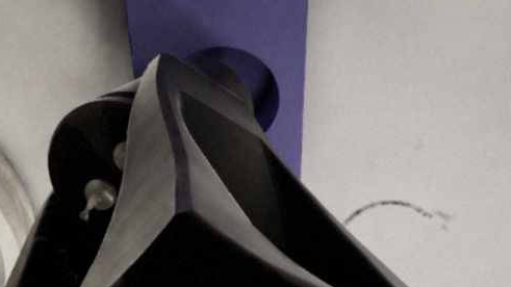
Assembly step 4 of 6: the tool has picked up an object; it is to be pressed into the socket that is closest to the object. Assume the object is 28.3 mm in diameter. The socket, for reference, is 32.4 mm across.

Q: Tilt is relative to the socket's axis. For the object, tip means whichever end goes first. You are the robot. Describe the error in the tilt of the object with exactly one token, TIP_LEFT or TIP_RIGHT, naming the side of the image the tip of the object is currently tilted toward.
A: TIP_RIGHT

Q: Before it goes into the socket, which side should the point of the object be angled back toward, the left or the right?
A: It should be angled back toward the left.

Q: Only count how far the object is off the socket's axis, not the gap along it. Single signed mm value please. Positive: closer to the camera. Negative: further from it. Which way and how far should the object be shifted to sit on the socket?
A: -2.9

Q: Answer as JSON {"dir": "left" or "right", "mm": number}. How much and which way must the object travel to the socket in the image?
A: {"dir": "right", "mm": 5.0}

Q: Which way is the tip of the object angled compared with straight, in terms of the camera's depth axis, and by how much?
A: Away from the camera, 13°

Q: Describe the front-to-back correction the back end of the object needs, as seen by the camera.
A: Leaning away from the camera
